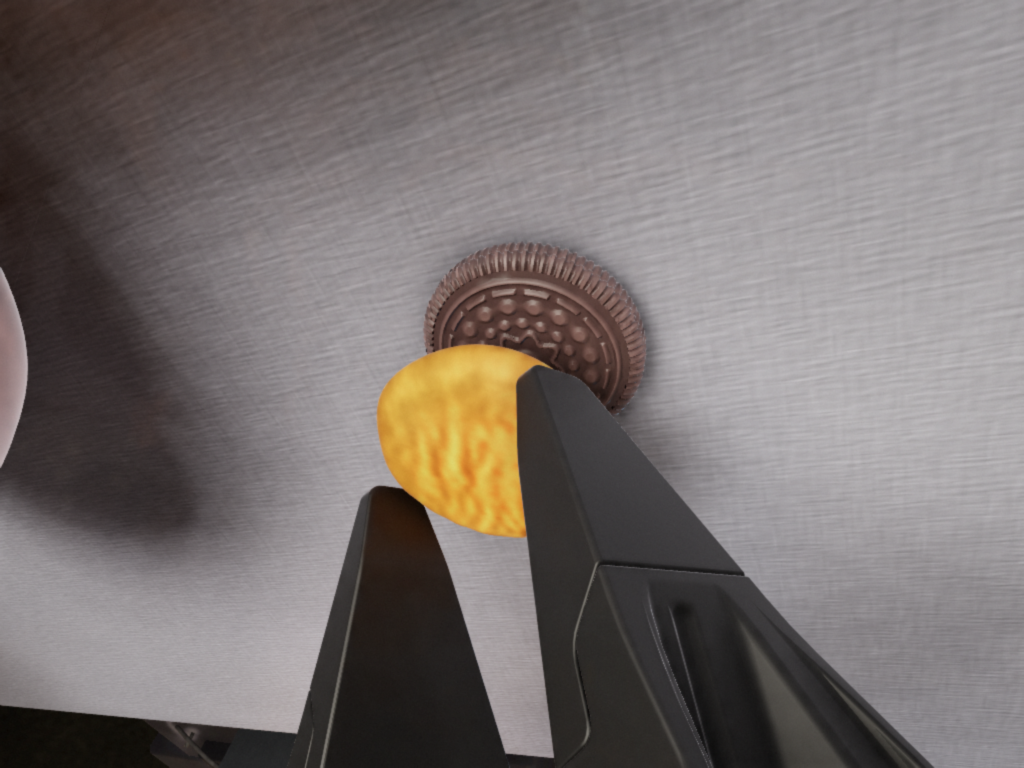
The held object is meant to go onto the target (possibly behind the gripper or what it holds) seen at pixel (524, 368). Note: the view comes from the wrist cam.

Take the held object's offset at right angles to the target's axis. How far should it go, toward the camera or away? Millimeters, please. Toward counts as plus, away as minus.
+5.1 mm
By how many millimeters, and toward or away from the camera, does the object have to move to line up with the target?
5.1 mm toward the camera.
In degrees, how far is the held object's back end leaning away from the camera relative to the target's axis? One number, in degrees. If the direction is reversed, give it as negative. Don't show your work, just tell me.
0
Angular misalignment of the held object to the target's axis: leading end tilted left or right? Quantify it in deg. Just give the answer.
Right, 1°
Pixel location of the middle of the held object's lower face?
(498, 439)
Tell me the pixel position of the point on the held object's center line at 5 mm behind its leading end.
(491, 458)
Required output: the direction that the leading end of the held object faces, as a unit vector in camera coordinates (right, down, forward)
[0.26, -0.62, 0.74]
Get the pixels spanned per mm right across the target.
5.2
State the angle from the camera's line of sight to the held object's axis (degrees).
47°
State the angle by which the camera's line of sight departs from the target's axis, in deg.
40°
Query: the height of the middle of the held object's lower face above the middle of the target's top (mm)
15.1 mm
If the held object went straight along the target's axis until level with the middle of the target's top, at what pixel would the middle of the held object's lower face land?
(517, 386)
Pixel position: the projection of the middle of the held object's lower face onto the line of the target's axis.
(505, 420)
